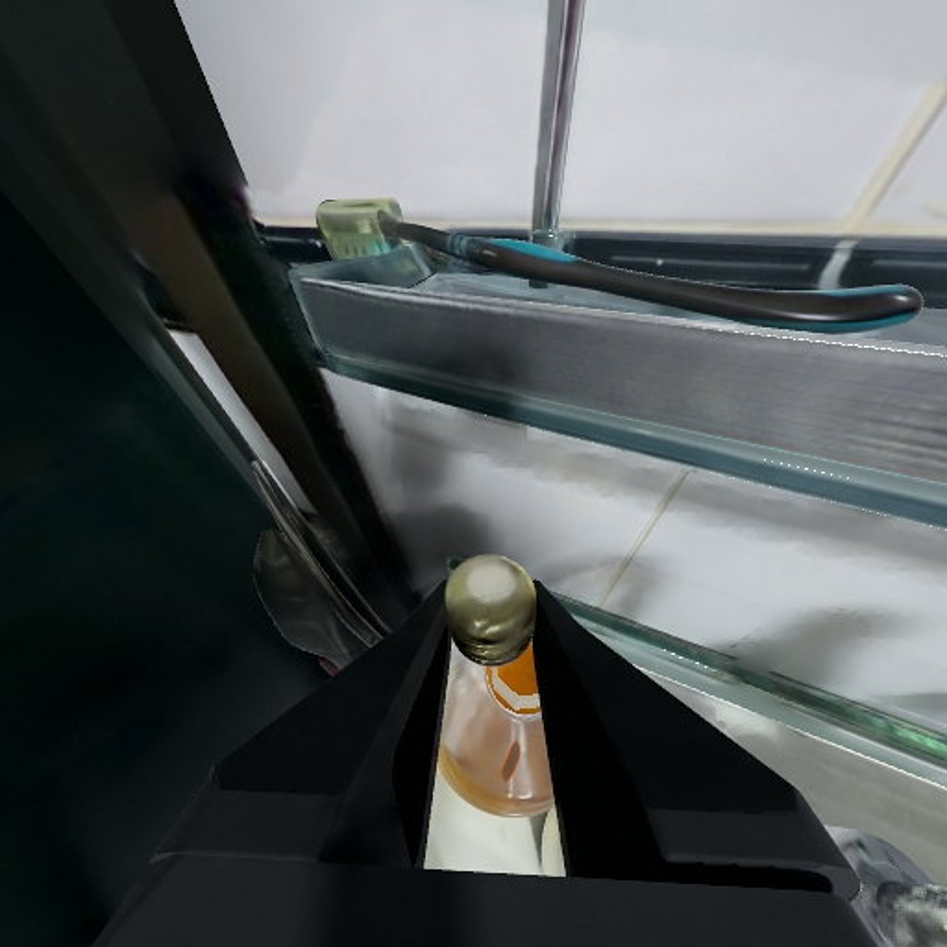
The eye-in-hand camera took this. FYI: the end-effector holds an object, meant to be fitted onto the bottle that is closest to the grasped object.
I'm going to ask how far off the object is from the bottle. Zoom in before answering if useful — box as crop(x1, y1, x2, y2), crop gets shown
crop(380, 470, 620, 710)
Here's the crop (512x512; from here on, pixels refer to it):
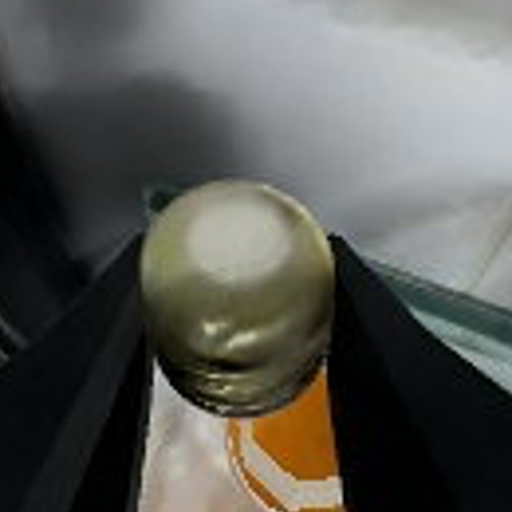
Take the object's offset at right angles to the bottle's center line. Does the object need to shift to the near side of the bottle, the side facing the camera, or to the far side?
near
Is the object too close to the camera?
No.
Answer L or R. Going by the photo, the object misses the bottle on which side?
L
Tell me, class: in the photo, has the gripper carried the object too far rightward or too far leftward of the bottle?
It has carried it too far leftward.
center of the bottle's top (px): (311, 401)
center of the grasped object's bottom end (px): (238, 316)
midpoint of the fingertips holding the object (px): (237, 263)
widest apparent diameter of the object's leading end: 189 px
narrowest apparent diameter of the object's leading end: 180 px
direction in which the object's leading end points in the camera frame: [0.04, 0.71, 0.70]
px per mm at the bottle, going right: 6.8
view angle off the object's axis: 20°
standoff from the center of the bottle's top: 5 mm
